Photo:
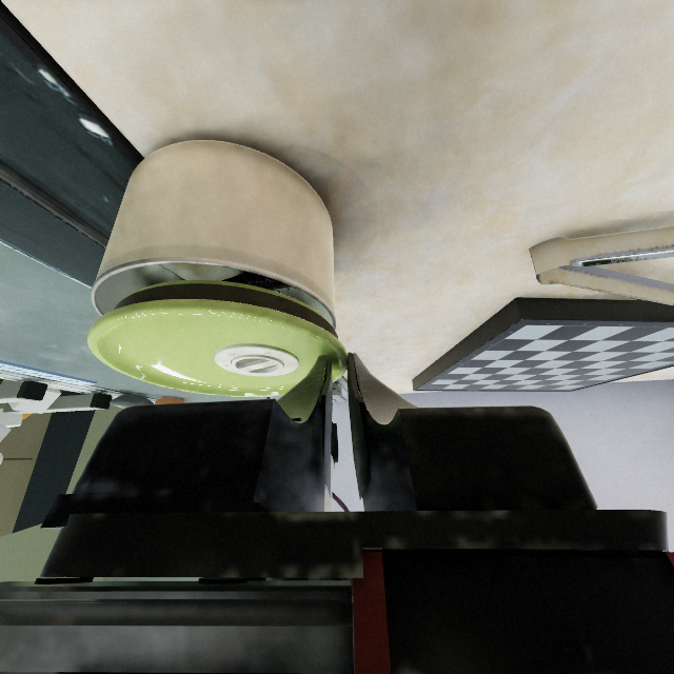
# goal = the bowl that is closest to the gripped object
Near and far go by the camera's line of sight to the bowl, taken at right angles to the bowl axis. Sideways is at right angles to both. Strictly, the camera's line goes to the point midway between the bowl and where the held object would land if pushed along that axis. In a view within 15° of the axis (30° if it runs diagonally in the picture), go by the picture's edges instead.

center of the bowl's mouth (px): (228, 326)
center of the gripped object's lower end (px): (237, 340)
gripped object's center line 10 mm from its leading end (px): (234, 357)
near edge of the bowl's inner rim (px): (234, 267)
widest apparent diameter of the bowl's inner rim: 236 px
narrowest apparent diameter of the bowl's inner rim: 89 px
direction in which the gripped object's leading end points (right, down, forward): [-0.03, -0.90, 0.43]
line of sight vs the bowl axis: 67°
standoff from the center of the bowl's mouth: 6.9 mm
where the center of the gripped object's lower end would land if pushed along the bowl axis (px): (238, 328)
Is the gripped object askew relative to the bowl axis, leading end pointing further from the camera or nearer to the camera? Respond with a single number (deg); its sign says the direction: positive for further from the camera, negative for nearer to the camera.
+4
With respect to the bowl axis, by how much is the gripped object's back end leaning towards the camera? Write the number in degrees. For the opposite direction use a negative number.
+4
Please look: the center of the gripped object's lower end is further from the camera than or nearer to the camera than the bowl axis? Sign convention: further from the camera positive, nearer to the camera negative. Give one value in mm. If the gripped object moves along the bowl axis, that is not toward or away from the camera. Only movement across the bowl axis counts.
+1.1
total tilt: 4°
